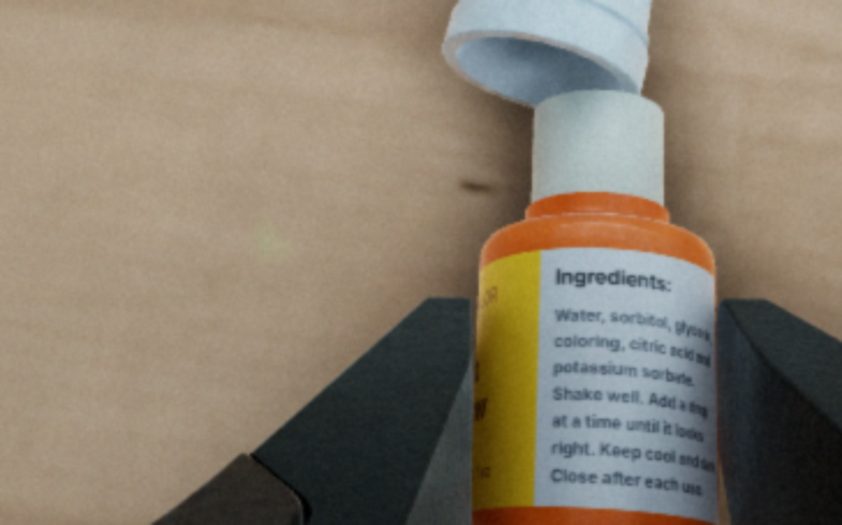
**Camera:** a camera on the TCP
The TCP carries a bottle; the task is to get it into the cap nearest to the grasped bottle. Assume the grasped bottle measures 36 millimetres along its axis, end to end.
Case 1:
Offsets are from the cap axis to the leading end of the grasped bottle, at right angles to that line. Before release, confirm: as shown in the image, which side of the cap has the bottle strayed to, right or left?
Right
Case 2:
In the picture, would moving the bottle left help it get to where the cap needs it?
Yes
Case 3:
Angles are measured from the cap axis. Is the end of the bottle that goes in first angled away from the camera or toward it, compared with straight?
away
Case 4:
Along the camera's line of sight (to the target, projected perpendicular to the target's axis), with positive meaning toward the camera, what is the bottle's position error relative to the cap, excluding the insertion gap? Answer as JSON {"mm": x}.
{"mm": -1.2}
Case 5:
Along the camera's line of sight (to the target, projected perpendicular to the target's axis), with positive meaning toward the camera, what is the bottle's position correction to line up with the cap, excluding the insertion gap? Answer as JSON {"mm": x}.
{"mm": 1.2}
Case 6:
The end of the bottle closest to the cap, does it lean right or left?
It leans left.
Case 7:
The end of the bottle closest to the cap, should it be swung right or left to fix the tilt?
It should be swung right.
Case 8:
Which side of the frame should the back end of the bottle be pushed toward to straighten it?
Left
